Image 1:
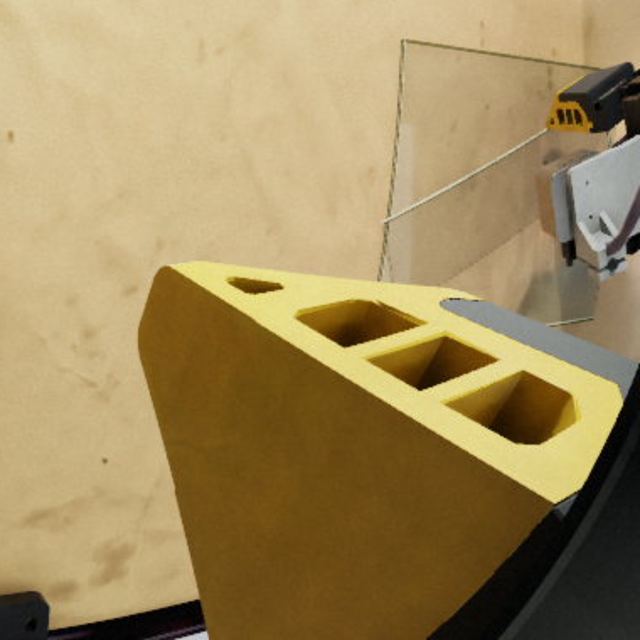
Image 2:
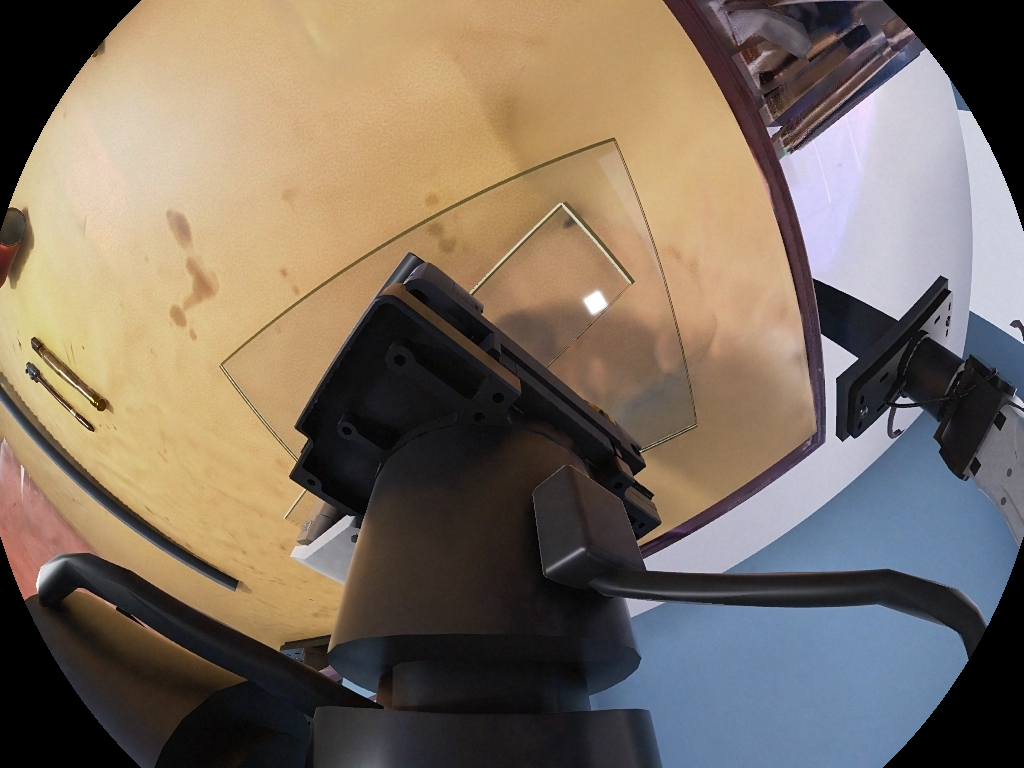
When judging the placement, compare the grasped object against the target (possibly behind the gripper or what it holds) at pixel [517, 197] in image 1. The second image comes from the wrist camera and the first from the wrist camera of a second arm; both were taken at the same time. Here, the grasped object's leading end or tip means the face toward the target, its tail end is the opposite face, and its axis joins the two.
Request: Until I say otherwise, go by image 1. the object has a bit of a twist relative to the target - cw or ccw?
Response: ccw

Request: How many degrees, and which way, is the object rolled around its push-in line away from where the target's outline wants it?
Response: 20° counterclockwise.

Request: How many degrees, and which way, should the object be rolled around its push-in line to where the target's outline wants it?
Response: 20° clockwise.

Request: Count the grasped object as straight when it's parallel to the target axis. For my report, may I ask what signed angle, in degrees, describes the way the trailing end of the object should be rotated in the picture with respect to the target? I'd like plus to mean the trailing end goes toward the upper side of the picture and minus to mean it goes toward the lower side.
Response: -3°

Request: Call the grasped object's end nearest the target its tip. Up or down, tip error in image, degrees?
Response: Down 3°

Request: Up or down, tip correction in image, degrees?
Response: Up 3°

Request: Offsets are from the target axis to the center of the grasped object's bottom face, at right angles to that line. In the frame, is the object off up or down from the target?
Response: up

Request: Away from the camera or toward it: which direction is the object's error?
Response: Toward the camera.

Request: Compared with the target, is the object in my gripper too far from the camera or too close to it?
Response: It's too close to the camera.

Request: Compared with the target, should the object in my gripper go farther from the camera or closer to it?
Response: It should go farther from the camera.

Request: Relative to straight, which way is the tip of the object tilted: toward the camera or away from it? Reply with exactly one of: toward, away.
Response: toward
